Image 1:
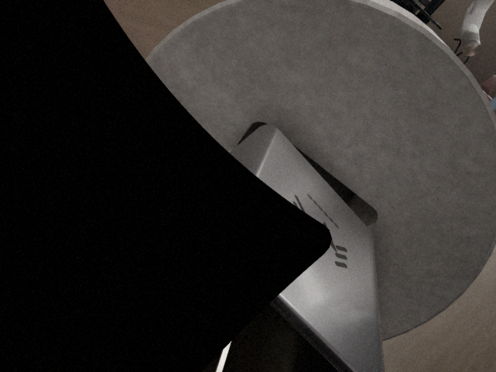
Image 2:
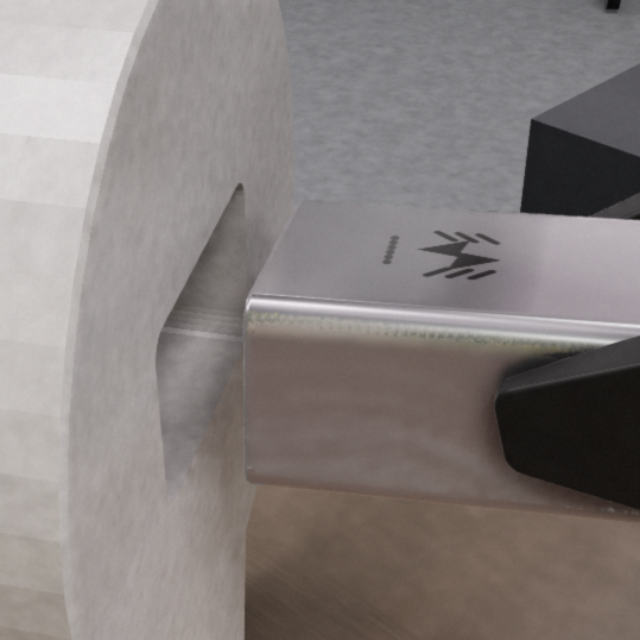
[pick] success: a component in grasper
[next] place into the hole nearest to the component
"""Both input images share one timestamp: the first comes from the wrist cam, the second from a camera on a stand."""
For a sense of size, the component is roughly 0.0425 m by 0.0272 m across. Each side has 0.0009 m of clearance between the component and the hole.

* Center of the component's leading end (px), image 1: (285, 208)
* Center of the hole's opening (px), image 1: (288, 201)
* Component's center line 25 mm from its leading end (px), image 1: (271, 264)
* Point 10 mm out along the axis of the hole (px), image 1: (282, 218)
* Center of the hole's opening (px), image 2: (207, 337)
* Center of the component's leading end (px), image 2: (272, 334)
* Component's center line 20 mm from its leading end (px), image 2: (415, 345)
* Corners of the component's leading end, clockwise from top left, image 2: (299, 192), (297, 358), (241, 493), (239, 302)
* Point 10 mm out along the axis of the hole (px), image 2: (274, 346)
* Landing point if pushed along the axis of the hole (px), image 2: (204, 325)
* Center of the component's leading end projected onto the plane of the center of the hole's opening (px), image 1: (292, 192)
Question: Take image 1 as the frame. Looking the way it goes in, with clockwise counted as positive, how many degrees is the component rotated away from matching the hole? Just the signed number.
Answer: +11
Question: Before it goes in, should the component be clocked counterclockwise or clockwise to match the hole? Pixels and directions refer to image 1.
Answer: counterclockwise
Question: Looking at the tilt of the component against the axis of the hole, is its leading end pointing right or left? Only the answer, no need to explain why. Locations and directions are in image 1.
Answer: Left
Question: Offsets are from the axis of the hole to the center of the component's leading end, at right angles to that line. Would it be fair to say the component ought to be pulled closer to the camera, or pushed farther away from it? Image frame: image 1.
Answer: pushed
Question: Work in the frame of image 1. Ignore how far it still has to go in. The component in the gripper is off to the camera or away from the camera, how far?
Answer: To the camera, 3.2 mm.
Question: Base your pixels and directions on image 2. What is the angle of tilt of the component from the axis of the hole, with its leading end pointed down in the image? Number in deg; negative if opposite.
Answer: 3
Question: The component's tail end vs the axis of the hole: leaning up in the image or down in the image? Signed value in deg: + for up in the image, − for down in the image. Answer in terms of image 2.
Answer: 3
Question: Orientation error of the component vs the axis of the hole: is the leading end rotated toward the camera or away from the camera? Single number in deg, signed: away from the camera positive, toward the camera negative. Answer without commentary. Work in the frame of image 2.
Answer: -2
